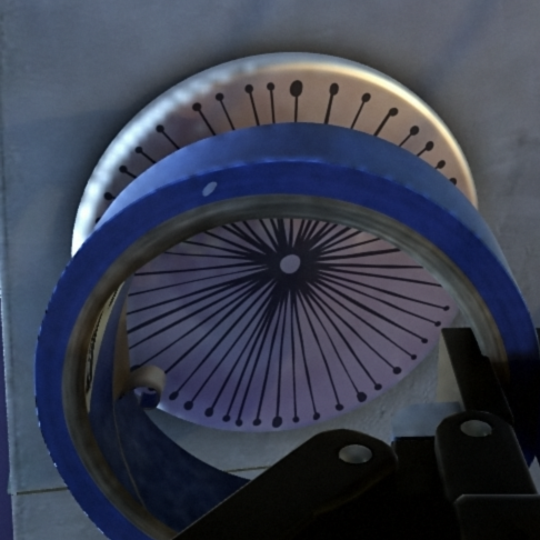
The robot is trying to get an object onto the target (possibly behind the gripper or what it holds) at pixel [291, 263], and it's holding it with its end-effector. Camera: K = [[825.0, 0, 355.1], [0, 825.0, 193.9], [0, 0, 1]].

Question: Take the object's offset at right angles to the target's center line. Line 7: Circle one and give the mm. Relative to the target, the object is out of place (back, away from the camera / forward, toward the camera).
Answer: Forward, toward the camera, 2.3 mm
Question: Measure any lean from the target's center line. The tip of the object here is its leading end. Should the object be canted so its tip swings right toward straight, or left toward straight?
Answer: Left
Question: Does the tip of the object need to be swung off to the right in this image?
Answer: No.
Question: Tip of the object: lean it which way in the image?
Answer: Left
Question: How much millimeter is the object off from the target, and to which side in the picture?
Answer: 5.8 mm to the left
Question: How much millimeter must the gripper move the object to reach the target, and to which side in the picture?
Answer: 5.8 mm to the right
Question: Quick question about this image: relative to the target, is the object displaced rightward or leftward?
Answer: It's displaced leftward.
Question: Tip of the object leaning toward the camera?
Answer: No
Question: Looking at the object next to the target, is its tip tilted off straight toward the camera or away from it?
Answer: Its tip is tilted off away from the camera.
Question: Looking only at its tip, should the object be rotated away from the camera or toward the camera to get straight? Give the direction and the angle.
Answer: Toward the camera, 8°
